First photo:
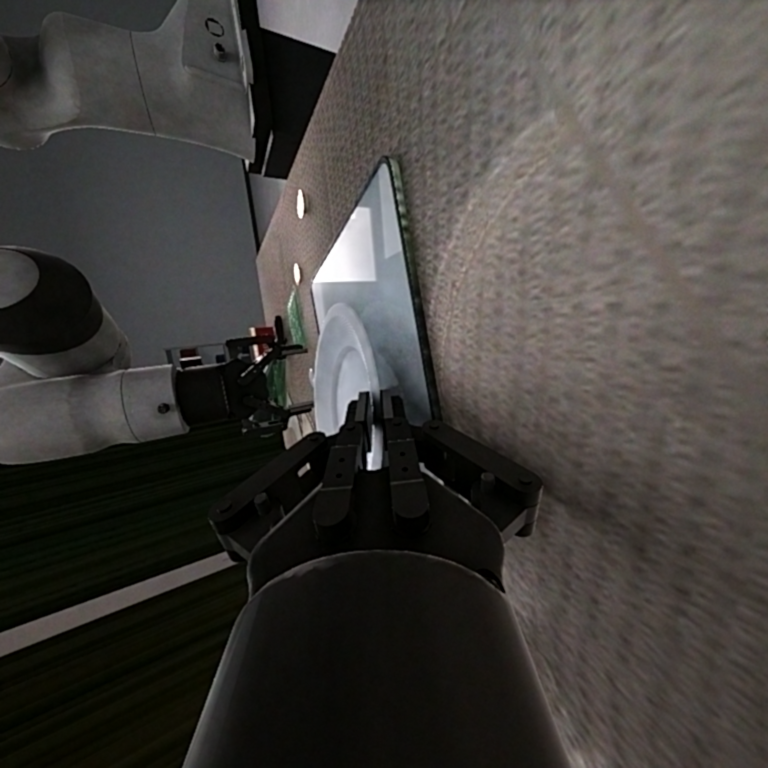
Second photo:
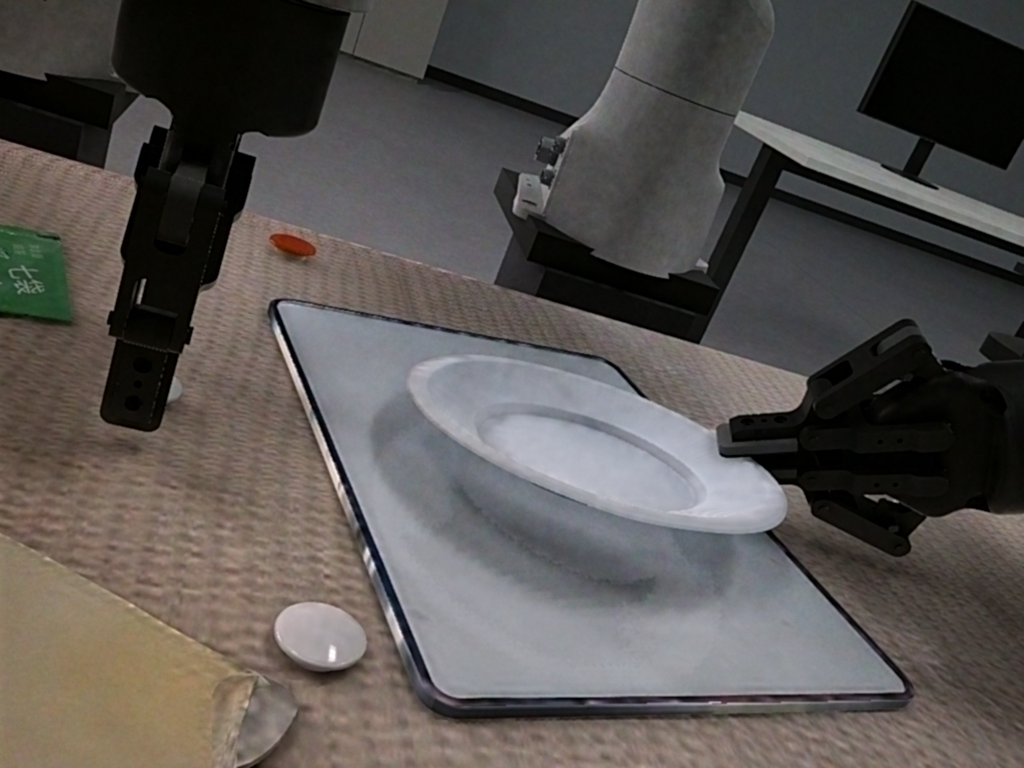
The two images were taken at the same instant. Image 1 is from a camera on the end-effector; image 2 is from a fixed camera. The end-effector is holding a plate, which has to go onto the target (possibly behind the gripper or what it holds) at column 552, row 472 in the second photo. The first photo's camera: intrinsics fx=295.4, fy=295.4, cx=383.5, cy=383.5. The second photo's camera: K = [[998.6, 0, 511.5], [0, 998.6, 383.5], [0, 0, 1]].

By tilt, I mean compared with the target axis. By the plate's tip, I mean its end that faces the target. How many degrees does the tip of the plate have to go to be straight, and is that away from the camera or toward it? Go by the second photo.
6°, away from the camera
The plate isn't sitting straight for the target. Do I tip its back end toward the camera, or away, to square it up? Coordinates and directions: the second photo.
Toward
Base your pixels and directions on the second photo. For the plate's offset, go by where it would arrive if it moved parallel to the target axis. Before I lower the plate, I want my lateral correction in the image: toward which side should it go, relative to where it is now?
The left.
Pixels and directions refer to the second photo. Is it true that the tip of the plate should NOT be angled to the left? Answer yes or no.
no
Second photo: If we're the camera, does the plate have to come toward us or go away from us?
away from us
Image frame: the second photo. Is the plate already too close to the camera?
Yes
